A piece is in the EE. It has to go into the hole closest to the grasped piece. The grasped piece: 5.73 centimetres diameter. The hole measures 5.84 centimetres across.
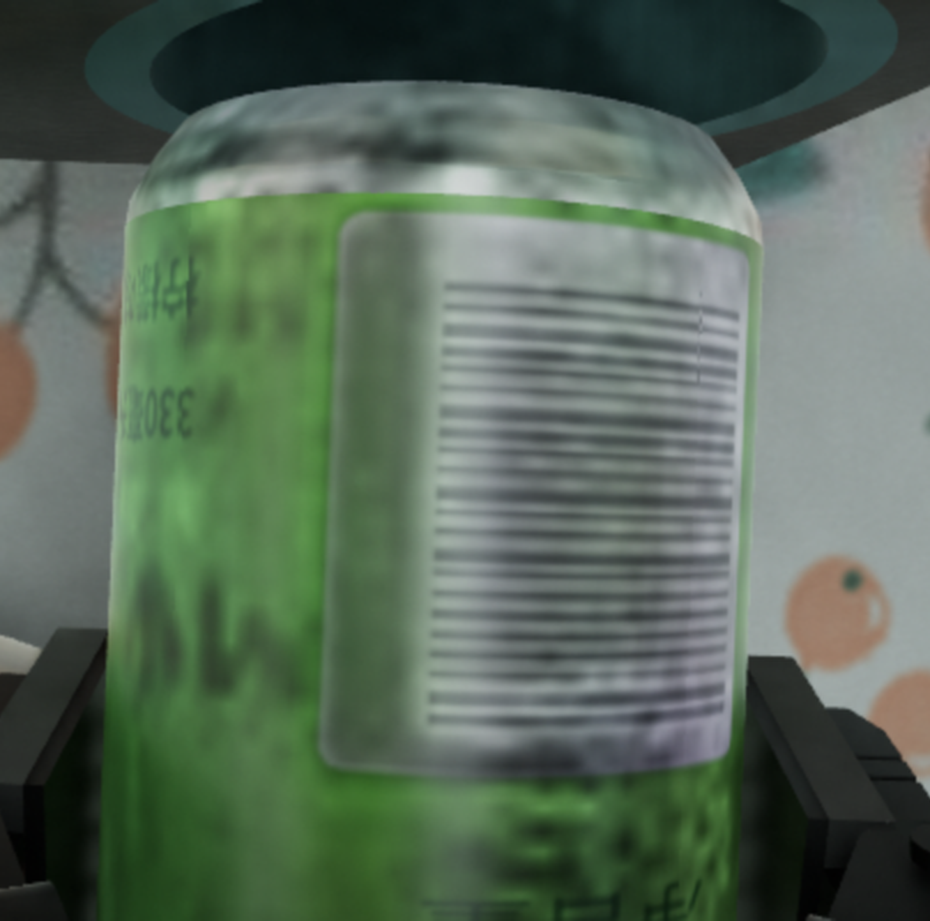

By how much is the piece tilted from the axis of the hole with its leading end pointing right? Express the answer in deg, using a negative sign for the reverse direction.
4
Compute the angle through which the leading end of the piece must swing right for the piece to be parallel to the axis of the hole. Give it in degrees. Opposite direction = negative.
-4
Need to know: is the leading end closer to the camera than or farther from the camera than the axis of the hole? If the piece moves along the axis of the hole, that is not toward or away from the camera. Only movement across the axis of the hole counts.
farther
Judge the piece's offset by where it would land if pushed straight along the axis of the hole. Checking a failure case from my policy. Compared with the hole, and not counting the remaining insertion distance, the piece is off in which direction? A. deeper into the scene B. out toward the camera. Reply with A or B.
A
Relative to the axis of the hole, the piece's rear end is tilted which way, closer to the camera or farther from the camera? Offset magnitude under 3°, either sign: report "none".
none
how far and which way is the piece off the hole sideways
4 mm left
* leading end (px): (445, 145)
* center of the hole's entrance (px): (484, 79)
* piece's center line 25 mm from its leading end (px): (434, 418)
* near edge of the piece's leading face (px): (439, 77)
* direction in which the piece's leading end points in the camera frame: [0.04, -1.00, 0.01]
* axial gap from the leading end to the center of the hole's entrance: 5 mm
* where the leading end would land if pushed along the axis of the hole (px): (444, 95)
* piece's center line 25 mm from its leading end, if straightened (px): (452, 418)
